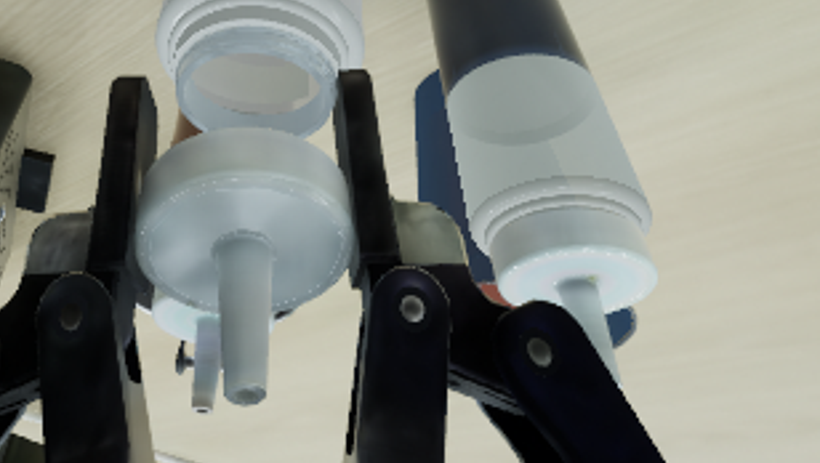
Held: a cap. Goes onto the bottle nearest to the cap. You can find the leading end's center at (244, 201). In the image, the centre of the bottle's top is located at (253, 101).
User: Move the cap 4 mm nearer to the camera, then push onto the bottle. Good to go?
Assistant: Not yet. Tilt the cap's tail end 5 degrees to the left and 10 degrees further from the camera, pivoting on its leading end. Then make that move, and slide it straight on.
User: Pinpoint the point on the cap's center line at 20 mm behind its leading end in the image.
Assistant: (244, 304)
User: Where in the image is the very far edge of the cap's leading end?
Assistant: (239, 267)
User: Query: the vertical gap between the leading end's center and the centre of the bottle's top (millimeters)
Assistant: 21
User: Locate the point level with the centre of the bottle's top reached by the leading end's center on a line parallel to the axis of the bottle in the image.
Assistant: (252, 113)
